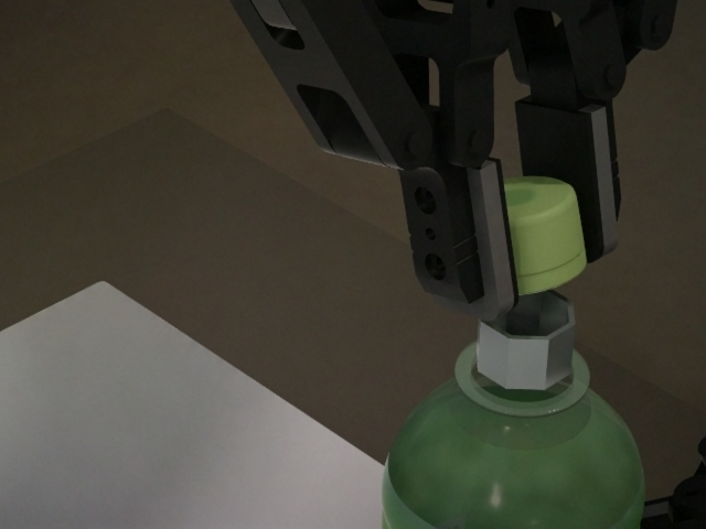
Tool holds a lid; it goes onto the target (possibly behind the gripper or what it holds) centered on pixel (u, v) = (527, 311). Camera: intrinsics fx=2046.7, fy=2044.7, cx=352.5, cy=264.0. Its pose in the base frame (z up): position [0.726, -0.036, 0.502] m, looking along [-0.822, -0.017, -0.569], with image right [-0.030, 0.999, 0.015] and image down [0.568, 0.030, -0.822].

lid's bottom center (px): (524, 269)
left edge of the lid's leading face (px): (461, 275)
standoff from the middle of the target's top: 13.8 mm
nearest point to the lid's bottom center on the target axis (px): (531, 263)
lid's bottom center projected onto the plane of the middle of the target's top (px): (520, 317)
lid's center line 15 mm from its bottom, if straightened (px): (528, 215)

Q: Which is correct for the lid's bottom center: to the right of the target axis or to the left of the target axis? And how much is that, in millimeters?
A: left, 1.5 mm

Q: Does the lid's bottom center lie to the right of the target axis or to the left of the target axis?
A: left

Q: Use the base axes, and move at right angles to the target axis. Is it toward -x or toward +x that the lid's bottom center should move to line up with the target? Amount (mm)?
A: -x, 2.5 mm

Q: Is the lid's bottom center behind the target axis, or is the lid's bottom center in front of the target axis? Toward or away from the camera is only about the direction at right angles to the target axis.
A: in front

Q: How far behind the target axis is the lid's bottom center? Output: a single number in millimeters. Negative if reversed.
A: -2.6

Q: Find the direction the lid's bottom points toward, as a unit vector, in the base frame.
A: [0.20, 0.19, -0.96]

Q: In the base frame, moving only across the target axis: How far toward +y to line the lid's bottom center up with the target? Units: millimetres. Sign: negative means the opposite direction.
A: 1.7

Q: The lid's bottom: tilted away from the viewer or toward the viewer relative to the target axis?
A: toward

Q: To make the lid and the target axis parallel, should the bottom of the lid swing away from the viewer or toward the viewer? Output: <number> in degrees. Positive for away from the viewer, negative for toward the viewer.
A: 11

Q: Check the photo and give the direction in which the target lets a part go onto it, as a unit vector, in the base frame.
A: [0.00, 0.00, -1.00]

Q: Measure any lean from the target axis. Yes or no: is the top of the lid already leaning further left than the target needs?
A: yes

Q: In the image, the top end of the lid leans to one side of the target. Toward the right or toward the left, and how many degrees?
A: Toward the left, 12°
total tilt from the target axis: 16 degrees
